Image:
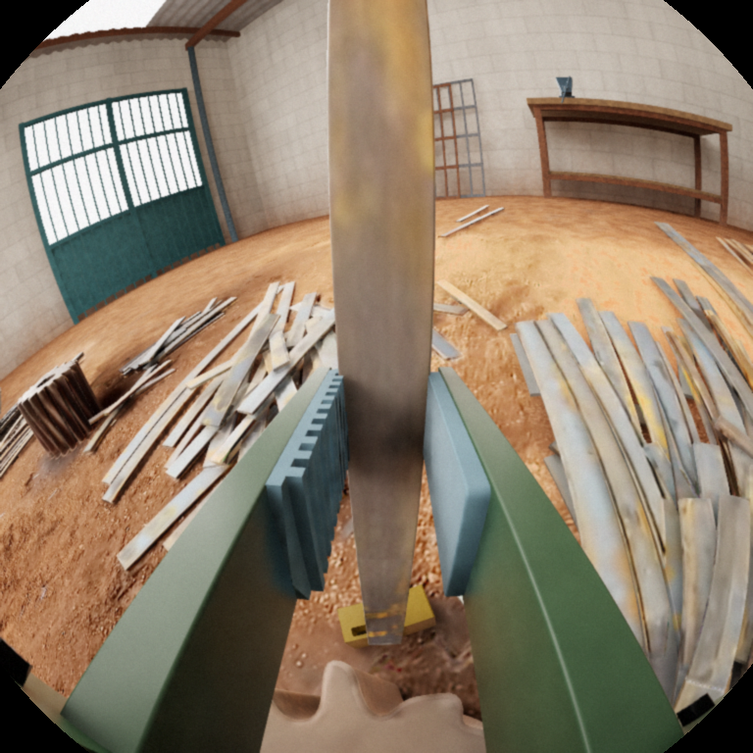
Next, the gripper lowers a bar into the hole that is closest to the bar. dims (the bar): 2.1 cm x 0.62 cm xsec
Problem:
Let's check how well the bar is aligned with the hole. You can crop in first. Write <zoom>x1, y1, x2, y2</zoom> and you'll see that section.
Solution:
<zoom>300, 560, 440, 700</zoom>
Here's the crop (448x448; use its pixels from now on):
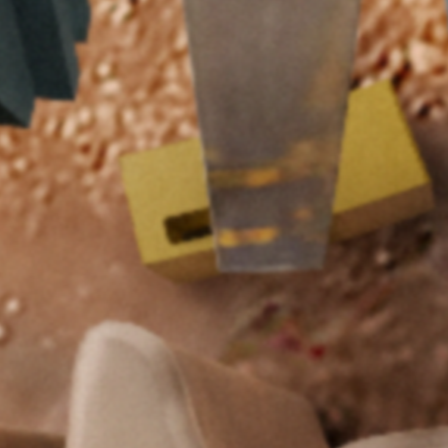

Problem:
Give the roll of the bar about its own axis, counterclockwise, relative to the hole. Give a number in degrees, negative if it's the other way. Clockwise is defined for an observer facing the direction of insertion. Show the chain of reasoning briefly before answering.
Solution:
Across its leading end, its midline runs from (218, 259) to (323, 255)
Matched to the hole, that would run from (219, 269) to (321, 245)
So it's rolled about 13° clockwise
So: -13

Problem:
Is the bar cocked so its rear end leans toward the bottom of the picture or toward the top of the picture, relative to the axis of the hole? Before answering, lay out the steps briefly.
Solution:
Leading end at (270, 257)
50 mm back along its center line: (271, 173)
If it were straight, that would be at (220, 209)
The difference has a component of 35.0 px toward the top of the picture
At about 5.5 px/mm, that's 35.0 / 5.5 = 6.4 mm
Its rear end leans asin(6.4 / 50) = 7° that way, so its leading end points toward the bottom of the picture
So: Up

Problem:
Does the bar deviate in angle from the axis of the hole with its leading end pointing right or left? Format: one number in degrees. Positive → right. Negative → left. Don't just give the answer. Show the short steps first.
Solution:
Leading end at (270, 257)
50 mm back along its center line: (271, 173)
If it were straight, that would be at (220, 209)
The difference has a component of 49.4 px right
At about 6.13 px/mm, that's 49.4 / 6.13 = 8.1 mm
Its rear end leans asin(8.1 / 50) = 9° that way, so its leading end points left
So: -9

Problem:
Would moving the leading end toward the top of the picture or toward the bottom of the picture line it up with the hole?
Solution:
Up

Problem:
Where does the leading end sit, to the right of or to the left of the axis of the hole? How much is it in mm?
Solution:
Right, 13.1 mm

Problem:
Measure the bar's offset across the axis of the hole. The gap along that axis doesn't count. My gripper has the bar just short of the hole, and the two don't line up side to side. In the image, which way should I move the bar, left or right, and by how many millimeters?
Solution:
Left, 13.1 mm
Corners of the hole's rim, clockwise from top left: (162, 218), (258, 193), (267, 220), (169, 245)
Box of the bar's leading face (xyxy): [217, 242, 324, 272]
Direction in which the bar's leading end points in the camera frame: [0.02, 0.90, 0.44]
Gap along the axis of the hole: 7.2 mm
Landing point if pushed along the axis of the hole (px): (276, 263)
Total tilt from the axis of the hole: 12 degrees
